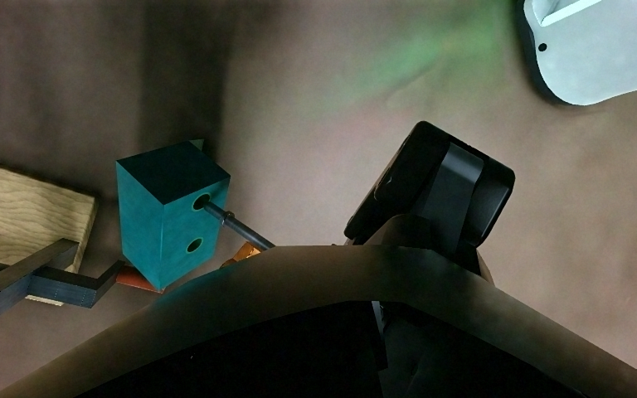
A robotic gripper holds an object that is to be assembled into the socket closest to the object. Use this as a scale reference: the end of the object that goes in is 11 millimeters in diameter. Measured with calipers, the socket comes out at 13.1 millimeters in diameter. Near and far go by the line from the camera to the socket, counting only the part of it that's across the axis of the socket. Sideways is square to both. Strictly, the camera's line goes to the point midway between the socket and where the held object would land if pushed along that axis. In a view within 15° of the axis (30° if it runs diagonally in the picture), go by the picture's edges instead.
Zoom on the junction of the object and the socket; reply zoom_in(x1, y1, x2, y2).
zoom_in(160, 150, 260, 250)
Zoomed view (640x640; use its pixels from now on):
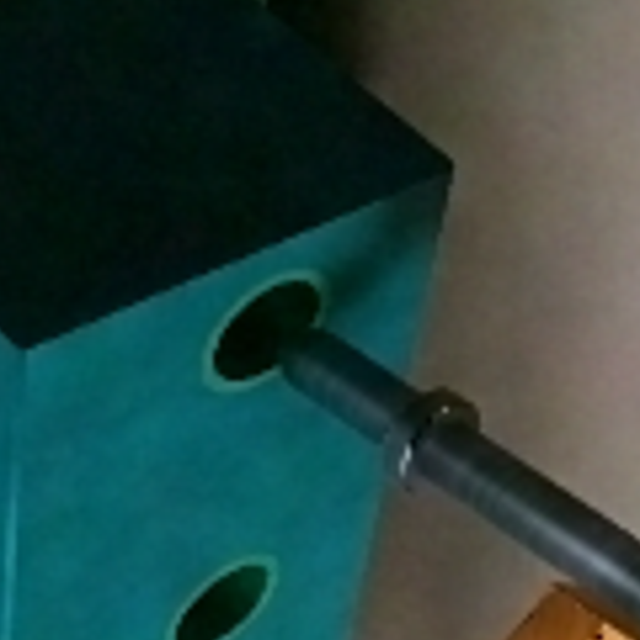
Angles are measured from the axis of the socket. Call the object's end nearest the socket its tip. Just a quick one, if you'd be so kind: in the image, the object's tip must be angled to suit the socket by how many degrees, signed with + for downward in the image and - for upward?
-5.8°
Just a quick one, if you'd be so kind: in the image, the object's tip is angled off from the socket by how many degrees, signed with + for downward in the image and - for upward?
+5.8°
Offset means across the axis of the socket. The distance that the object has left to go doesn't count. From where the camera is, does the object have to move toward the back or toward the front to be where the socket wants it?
front
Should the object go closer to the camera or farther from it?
Closer
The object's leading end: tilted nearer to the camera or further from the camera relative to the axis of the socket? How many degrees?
Further, 5.8 degrees
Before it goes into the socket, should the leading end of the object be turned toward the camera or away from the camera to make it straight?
toward
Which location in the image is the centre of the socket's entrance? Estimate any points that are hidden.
[267, 331]
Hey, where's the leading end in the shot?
[293, 346]
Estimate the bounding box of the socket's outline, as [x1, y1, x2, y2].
[213, 281, 318, 381]
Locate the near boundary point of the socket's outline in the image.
[241, 308]
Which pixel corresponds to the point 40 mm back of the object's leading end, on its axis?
[574, 538]
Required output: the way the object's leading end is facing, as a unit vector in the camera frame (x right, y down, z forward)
[-0.82, -0.48, 0.33]
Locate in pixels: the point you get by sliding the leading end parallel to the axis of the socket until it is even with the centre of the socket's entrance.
[284, 338]
